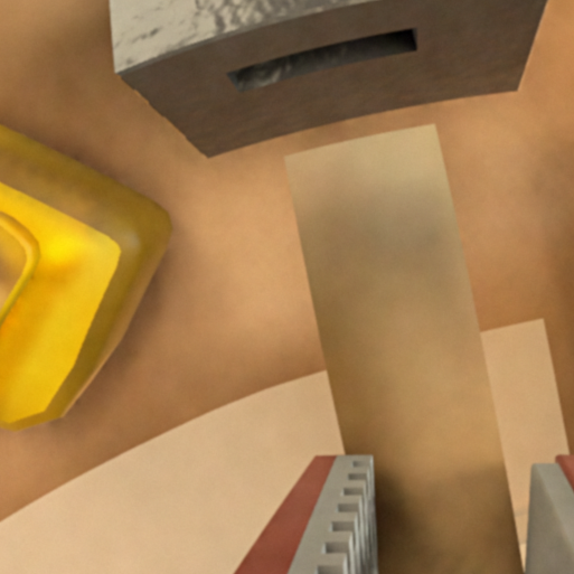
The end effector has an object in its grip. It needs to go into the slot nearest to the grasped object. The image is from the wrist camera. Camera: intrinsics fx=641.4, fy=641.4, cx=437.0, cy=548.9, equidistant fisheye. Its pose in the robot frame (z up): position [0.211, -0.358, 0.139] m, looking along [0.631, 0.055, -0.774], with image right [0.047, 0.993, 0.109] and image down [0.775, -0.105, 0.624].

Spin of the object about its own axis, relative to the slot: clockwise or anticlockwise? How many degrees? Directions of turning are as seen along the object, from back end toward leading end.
0 deg

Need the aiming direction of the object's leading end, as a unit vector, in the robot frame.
[-0.90, -0.11, -0.42]

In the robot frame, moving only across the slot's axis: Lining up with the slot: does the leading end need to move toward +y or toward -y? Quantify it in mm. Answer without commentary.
2.1 mm -y

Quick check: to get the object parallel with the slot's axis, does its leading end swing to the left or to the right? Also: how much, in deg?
0 deg

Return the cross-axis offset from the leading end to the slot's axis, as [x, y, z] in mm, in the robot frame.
[0.4, -2.1, -0.2]

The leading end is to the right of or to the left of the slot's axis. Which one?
right
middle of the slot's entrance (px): x=323, y=58
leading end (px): x=359, y=139
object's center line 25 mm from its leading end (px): x=400, y=337
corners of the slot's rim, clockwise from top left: x=225, y=73, x=417, y=27, x=417, y=50, x=239, y=92
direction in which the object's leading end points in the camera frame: [-0.20, -0.95, -0.25]
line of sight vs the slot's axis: 60 deg
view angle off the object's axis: 67 deg
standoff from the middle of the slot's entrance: 12.8 mm
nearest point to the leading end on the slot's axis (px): x=341, y=144
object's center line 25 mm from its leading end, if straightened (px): x=401, y=337
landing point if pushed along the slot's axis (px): x=340, y=53
